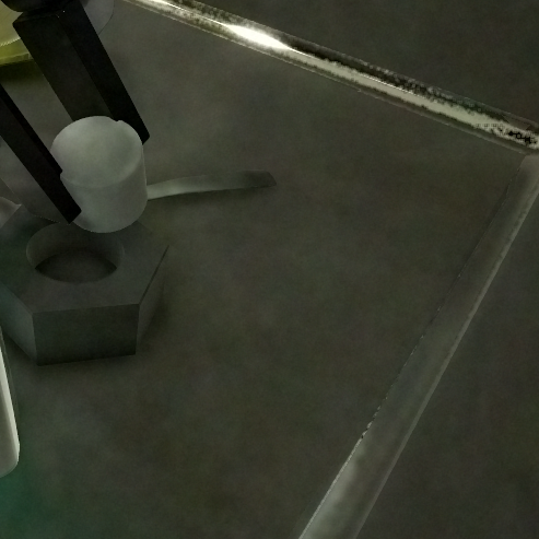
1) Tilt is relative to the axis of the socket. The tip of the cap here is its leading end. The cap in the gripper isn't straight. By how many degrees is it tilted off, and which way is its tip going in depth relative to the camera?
18.1°, tip away from the camera
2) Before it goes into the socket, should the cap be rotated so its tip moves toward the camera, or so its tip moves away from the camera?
It should be rotated so its tip moves toward the camera.
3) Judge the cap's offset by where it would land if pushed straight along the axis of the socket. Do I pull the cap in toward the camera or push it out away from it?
Pull it in toward the camera, 15.1 mm.
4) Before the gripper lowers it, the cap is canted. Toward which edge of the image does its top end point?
Left
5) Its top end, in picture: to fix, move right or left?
right
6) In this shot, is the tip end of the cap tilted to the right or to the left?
It's tilted to the right.
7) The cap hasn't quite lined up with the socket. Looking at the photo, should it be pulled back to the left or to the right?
It should be pulled back to the left.
